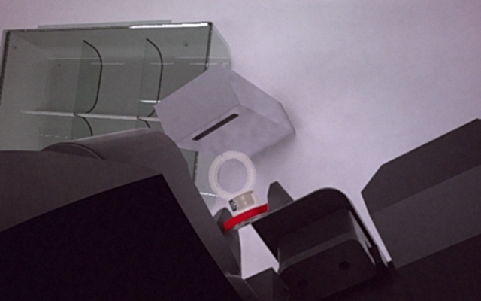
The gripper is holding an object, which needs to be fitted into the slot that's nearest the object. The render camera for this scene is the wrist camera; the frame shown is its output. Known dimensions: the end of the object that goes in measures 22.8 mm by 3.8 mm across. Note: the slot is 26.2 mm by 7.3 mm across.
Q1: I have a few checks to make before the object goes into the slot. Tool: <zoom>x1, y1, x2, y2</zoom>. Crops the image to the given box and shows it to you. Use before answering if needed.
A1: <zoom>130, 50, 310, 230</zoom>
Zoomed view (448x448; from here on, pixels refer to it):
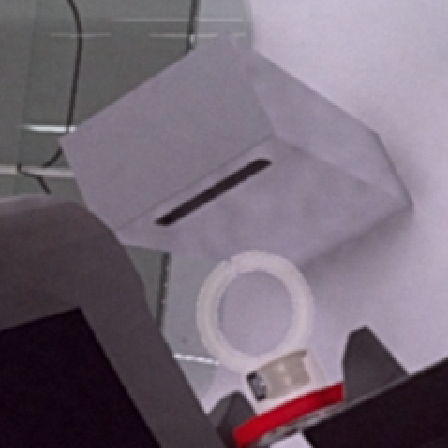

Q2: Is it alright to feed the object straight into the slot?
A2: Not yet. Move the object 2.3 mm to the right and 4.9 mm further from the camera. Then push it straight in.

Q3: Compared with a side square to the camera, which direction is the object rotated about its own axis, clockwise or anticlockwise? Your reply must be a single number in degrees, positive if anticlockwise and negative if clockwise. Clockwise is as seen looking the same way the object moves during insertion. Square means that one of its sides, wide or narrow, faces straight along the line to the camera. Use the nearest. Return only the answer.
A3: 20

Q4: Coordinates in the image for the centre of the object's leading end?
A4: x=230, y=259

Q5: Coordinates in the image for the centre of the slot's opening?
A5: x=212, y=193

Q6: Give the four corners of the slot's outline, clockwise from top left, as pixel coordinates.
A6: x=150, y=223, x=260, y=156, x=274, y=162, x=167, y=227

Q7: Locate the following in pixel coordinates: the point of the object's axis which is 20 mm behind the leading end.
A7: x=273, y=354

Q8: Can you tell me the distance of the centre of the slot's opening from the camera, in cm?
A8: 21.4 cm

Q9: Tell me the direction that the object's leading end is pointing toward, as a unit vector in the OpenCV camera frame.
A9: [-0.41, -0.88, 0.26]

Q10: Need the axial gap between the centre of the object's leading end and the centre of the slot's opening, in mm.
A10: 15.2

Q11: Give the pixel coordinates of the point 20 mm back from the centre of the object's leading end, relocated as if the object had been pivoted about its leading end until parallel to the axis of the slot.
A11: x=274, y=353

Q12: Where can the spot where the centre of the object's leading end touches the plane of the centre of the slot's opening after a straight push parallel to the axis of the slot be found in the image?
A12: x=198, y=190
